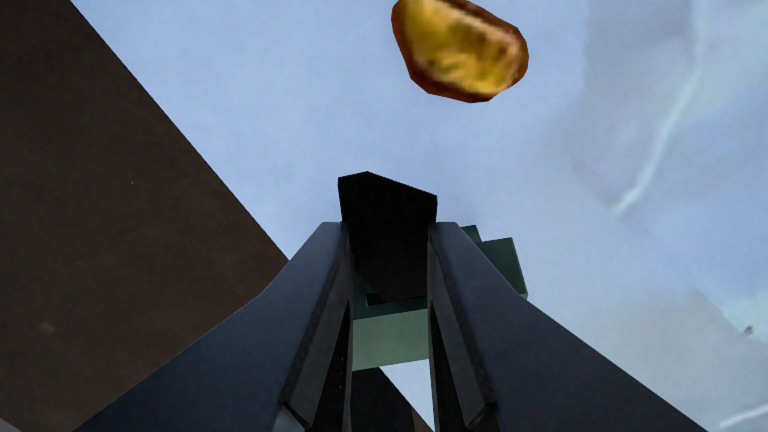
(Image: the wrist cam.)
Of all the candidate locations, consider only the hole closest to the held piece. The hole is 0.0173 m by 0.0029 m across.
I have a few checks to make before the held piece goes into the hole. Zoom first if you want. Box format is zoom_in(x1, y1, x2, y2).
zoom_in(330, 120, 550, 340)
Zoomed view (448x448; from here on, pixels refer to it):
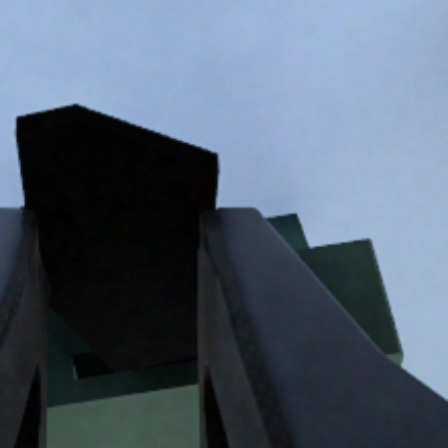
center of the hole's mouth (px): (155, 354)
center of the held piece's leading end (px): (143, 363)
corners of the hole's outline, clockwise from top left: (71, 354), (234, 329), (240, 353), (74, 379)
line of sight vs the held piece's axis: 33°
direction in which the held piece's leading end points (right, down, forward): [0.15, 0.63, 0.76]
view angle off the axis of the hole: 25°
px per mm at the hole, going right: 9.6
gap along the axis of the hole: 3 mm
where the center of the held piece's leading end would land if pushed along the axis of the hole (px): (144, 376)
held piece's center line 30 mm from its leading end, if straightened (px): (124, 209)

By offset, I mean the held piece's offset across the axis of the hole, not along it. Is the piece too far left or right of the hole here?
left

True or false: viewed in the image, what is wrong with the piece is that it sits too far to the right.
False

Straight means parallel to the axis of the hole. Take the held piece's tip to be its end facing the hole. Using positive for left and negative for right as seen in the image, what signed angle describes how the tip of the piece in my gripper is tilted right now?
-4°

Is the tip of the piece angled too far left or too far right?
Too far right

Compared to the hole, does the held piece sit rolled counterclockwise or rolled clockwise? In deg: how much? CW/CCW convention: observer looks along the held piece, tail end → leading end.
clockwise, 7°

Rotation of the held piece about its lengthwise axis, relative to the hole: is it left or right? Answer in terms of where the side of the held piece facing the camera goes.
left

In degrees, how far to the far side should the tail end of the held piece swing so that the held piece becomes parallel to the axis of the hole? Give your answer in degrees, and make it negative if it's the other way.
-8

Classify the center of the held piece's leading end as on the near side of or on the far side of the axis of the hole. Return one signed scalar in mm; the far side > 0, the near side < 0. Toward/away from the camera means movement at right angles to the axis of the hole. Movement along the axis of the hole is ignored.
-2

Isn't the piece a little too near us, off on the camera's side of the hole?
Yes
